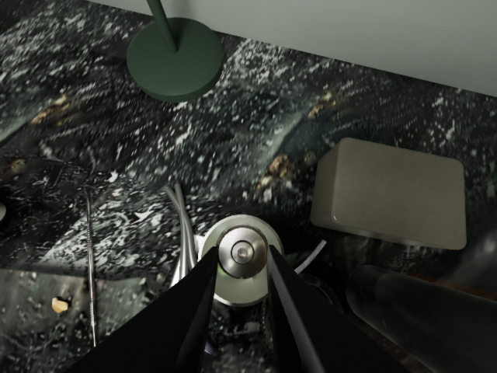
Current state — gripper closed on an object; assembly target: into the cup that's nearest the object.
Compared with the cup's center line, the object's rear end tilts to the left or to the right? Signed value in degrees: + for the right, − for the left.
0
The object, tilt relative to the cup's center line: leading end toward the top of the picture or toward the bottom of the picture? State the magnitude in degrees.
6° up
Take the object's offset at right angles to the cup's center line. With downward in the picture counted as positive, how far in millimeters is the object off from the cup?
-7.0 mm
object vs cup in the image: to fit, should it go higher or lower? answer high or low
low
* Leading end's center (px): (242, 250)
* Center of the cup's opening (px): (241, 258)
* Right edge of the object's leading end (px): (267, 250)
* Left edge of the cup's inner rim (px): (200, 258)
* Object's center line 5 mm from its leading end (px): (242, 252)
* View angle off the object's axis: 11°
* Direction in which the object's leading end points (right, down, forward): [-0.02, 0.12, 0.99]
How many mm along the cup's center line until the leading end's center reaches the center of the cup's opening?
Unclear from nearly end-on: probably 10 to 25 mm. A side view would help.
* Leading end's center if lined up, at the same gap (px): (241, 262)
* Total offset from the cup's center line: 7.1 mm
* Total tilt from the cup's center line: 6°
